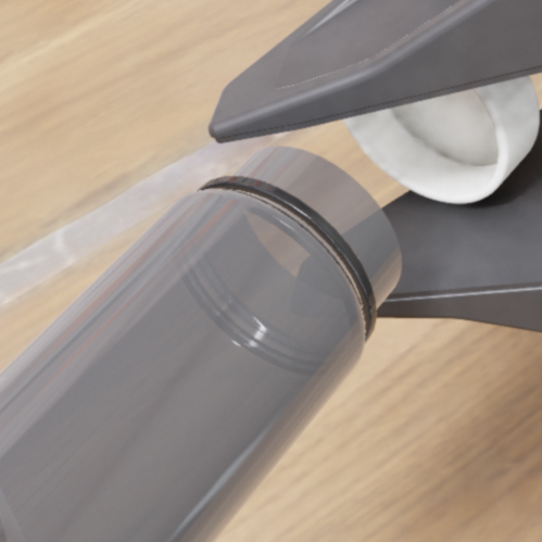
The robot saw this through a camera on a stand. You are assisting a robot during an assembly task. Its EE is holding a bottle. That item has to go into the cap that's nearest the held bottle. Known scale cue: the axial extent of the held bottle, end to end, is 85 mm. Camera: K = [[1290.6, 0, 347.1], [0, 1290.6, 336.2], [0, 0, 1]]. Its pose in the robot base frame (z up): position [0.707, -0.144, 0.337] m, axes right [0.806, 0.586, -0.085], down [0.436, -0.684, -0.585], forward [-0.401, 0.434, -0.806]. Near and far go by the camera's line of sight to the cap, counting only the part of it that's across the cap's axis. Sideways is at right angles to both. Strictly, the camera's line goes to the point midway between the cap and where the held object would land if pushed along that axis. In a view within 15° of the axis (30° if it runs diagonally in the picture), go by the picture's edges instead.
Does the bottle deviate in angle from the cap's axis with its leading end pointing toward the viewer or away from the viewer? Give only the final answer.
away

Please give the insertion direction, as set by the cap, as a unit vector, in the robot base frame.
[0.00, 1.00, -0.04]

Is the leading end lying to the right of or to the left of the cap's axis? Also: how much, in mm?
right, 0.8 mm

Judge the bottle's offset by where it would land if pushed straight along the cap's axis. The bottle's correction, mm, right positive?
-0.8 mm

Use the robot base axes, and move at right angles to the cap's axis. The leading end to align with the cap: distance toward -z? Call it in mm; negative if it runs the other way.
0.8

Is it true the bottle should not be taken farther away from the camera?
No

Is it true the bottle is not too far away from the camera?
Yes

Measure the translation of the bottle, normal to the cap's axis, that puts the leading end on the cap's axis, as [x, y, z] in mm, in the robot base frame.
[-1.5, 0.0, -0.8]

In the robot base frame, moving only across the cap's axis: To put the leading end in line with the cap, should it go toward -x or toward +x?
-x

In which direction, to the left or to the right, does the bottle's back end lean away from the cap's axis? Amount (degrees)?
right, 1°

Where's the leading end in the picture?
[318, 227]

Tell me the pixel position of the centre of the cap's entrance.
[414, 120]

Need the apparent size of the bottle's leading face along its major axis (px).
195 px

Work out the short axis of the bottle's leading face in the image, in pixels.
113 px

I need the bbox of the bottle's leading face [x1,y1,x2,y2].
[239, 146, 401, 302]

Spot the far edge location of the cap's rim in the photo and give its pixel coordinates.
[376, 160]

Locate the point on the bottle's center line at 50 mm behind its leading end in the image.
[113, 452]

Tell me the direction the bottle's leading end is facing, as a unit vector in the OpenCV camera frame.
[0.54, -0.65, 0.54]

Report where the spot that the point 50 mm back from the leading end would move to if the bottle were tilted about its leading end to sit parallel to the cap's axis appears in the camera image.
[99, 454]

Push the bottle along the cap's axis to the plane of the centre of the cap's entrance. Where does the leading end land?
[421, 120]

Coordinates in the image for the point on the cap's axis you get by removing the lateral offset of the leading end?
[311, 226]
